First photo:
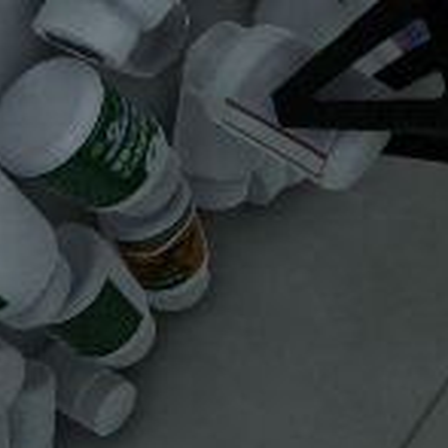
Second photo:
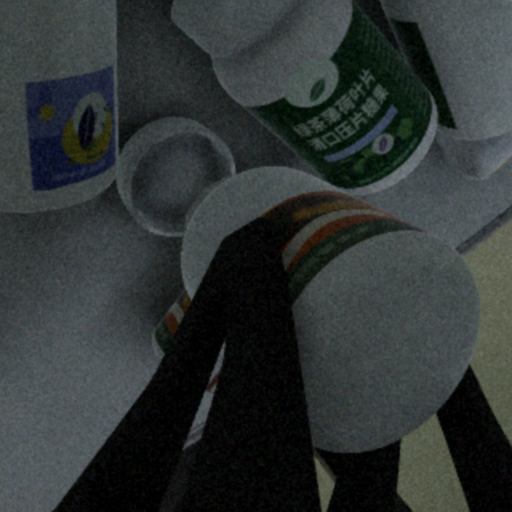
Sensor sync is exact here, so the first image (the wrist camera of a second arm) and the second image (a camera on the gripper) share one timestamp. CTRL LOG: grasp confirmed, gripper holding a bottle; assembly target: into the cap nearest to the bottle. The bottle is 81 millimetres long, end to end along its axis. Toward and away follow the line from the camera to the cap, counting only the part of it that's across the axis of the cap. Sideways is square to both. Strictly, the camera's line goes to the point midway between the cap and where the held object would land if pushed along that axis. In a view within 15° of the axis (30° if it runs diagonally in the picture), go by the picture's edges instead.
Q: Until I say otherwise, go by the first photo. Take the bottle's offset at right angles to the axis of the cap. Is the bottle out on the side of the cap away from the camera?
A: No
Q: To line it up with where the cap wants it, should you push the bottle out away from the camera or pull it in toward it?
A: Push out
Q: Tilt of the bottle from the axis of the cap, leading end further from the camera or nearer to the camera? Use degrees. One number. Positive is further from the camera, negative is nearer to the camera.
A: -6
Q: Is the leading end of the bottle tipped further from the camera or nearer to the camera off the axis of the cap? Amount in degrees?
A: 6 degrees nearer
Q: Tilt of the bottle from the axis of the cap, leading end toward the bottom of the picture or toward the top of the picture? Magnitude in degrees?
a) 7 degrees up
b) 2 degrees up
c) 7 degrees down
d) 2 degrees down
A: a
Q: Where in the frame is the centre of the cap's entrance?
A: [157, 37]
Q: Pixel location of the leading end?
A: [210, 56]
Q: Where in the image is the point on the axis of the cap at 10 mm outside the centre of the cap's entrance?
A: [173, 42]
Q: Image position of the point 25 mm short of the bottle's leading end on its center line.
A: [256, 80]
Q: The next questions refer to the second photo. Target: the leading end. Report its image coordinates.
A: [238, 230]
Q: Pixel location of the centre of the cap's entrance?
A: [182, 184]
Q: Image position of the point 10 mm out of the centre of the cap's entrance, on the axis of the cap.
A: [193, 196]
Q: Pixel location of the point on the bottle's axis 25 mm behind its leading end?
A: [273, 259]
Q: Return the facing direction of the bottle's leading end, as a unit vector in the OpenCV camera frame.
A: [-0.33, -0.27, 0.90]
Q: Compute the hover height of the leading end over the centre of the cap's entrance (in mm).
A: 34.9
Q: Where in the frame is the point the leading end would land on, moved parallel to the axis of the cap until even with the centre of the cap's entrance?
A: [196, 185]
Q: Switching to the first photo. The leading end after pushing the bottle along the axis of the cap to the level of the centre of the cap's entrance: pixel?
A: [150, 37]
